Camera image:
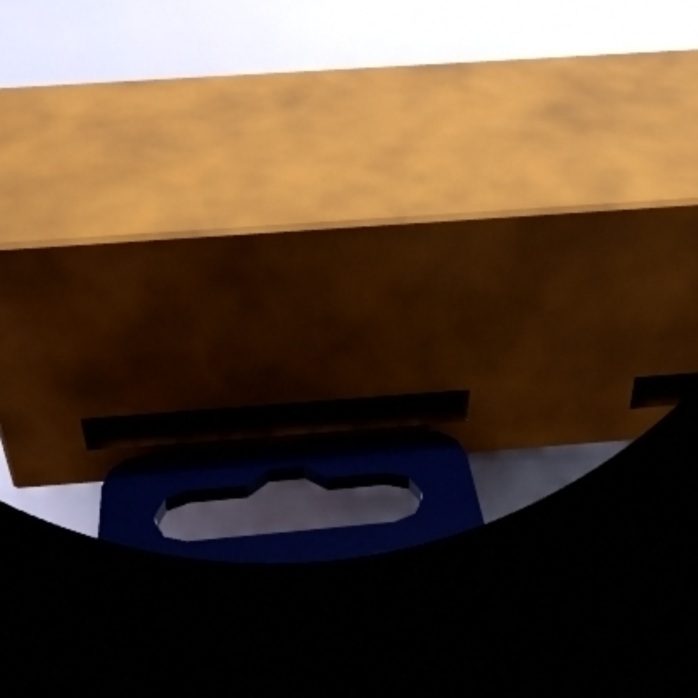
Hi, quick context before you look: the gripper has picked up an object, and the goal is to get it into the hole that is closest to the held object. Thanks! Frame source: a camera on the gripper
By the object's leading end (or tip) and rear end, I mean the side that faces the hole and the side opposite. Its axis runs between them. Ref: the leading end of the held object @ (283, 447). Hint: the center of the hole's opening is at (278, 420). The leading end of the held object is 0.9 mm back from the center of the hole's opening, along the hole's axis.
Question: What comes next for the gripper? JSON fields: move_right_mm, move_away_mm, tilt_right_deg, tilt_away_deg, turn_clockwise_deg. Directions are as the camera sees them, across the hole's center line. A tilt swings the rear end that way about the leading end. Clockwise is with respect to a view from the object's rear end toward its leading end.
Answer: {"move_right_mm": -0.4, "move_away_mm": -3.5, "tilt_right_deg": 0, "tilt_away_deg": 1, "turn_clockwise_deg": 1}

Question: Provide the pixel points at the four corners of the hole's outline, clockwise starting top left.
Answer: (80, 418), (469, 389), (467, 421), (87, 450)

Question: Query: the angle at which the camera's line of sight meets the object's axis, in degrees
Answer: 40

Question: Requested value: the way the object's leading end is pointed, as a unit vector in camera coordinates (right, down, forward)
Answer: [-0.11, -0.67, 0.73]

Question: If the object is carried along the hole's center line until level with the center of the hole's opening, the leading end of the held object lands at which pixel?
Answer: (283, 442)

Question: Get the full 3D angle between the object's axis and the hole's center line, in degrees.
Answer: 1
